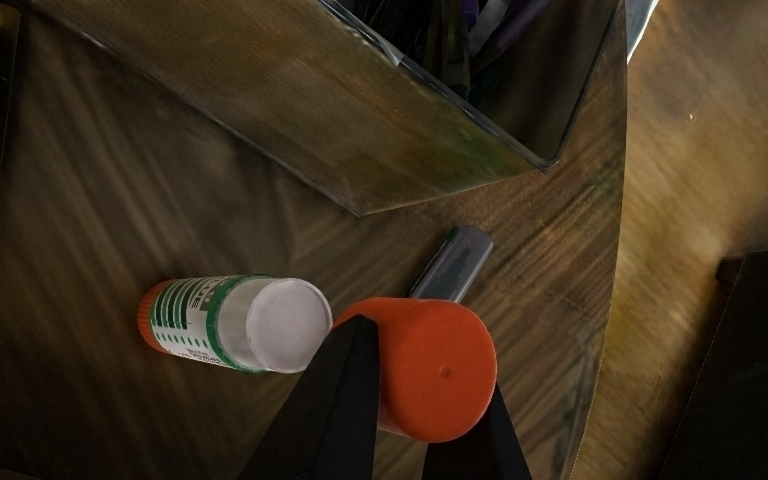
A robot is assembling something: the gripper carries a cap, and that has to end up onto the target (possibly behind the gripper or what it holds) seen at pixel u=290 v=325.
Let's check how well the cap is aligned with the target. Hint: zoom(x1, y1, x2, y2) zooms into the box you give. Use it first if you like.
zoom(180, 180, 480, 480)
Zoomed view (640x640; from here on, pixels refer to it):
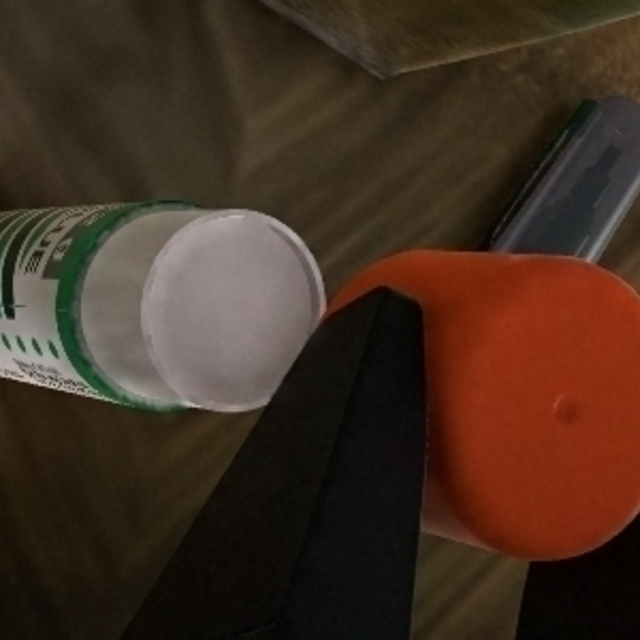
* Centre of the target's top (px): [236, 310]
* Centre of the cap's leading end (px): [421, 385]
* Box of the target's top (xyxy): [141, 209, 325, 412]
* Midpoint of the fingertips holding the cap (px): [489, 365]
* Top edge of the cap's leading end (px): [436, 251]
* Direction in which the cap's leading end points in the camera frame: [-0.53, 0.05, 0.85]
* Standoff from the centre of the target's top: 34.5 mm
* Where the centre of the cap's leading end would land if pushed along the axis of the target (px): [263, 363]
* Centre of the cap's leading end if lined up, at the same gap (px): [390, 322]
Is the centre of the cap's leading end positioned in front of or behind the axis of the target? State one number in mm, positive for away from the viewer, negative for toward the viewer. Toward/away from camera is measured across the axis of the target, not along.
4.2
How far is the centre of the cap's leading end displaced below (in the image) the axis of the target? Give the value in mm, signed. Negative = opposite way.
5.6
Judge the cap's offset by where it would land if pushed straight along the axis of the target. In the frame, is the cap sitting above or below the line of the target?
Below
